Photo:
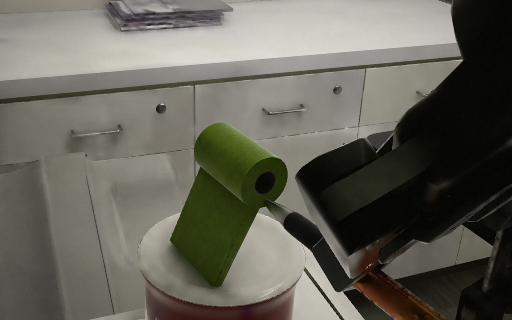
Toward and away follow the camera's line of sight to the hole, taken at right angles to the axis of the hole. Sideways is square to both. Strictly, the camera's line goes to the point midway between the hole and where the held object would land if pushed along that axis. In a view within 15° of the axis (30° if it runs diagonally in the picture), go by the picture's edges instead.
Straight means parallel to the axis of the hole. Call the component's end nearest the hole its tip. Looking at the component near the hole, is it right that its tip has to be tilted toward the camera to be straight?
No

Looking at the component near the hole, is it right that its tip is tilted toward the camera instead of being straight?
Yes

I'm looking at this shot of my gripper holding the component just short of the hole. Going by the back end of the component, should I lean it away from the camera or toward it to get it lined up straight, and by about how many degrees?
Toward the camera, 4°

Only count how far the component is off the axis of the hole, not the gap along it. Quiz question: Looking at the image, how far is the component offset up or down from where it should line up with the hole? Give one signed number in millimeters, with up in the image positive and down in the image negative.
-6.9 mm

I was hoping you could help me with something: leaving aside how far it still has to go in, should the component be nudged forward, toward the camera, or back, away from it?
forward
